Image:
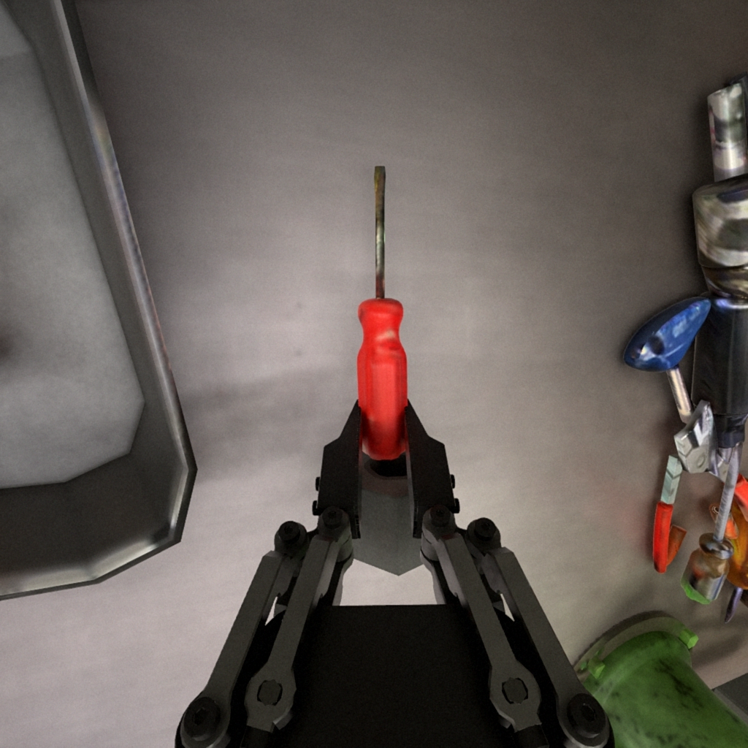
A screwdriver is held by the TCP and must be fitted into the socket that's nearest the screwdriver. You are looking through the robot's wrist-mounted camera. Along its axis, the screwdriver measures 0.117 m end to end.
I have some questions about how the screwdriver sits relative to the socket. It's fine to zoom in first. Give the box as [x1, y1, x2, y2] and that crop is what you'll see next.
[280, 260, 560, 540]
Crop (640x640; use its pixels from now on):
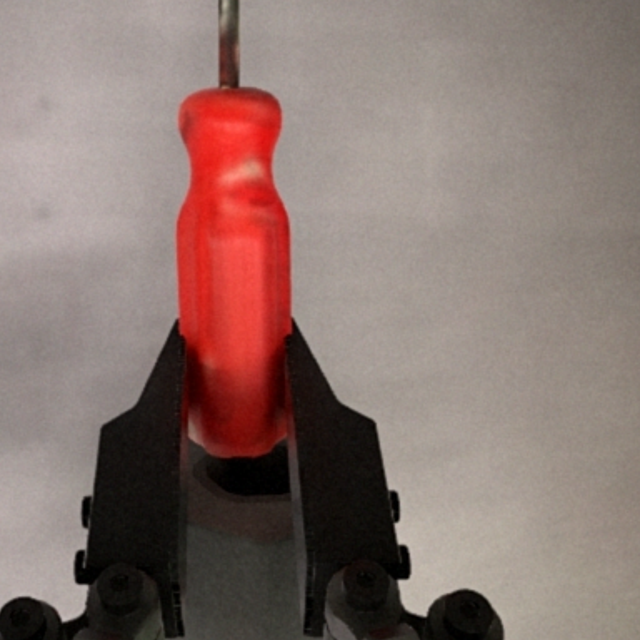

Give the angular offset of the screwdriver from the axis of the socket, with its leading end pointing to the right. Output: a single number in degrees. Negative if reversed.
-0.2

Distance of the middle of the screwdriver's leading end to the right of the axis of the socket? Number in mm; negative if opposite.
-4.1

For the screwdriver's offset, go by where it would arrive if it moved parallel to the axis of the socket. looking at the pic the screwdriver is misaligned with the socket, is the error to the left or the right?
to the left

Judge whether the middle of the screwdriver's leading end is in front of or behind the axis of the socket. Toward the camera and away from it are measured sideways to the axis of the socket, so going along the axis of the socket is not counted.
In front

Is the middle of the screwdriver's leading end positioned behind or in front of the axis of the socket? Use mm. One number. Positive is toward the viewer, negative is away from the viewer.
5.7

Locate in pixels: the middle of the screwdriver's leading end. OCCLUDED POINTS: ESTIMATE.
[238, 444]

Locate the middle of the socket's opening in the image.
[259, 468]

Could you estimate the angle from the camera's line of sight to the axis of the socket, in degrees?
61.7°

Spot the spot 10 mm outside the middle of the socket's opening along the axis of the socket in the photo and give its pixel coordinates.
[258, 423]

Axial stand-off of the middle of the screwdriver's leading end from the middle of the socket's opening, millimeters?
8.5 mm

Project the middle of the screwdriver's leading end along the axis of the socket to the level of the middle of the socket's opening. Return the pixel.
[239, 483]
